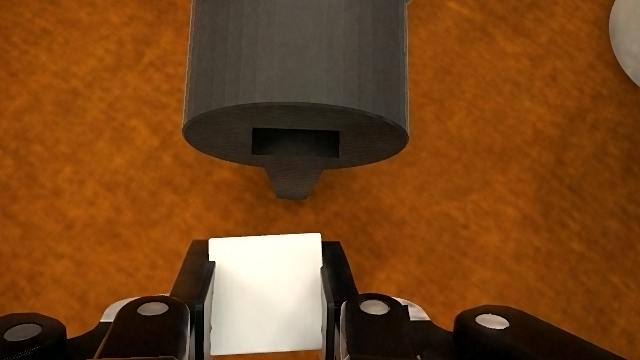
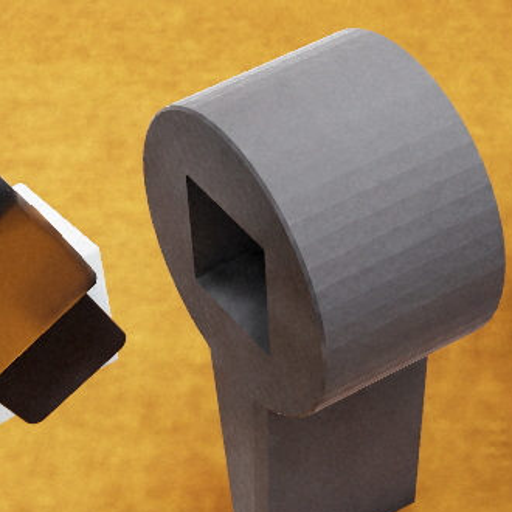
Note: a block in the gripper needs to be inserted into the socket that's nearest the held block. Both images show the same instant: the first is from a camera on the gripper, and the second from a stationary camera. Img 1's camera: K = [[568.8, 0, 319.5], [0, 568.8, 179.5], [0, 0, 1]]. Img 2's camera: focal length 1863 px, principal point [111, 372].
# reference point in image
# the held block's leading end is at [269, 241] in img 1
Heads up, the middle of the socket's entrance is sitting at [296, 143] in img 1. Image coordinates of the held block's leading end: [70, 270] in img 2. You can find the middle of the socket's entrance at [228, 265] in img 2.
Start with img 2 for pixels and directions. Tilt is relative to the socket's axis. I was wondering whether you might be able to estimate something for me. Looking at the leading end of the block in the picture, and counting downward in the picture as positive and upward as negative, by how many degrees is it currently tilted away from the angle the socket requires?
-3°
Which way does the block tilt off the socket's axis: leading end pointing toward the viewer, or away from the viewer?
Away
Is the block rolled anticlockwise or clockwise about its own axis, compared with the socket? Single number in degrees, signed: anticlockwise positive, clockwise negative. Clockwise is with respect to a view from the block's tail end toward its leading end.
3
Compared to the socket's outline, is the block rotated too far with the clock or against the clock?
against
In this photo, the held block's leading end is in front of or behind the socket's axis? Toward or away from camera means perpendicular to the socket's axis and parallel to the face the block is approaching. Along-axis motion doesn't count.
In front
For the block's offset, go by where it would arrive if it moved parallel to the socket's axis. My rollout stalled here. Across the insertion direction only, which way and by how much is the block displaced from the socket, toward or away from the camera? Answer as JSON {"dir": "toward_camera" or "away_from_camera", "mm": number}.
{"dir": "toward_camera", "mm": 2.2}
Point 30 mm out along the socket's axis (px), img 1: [292, 258]
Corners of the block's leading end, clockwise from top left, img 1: [208, 238], [320, 232], [320, 244], [225, 249]
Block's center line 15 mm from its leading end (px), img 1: [271, 306]
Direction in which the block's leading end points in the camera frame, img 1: [-0.05, -0.98, 0.22]
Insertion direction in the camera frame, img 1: [0.02, -0.97, 0.22]
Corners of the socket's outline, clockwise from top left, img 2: [185, 173], [264, 249], [270, 357], [195, 279]
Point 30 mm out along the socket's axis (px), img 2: [77, 335]
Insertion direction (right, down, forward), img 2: [0.86, -0.41, 0.29]
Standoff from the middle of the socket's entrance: 27.0 mm
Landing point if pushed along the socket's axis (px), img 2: [206, 208]
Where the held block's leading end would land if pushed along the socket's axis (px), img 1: [273, 132]
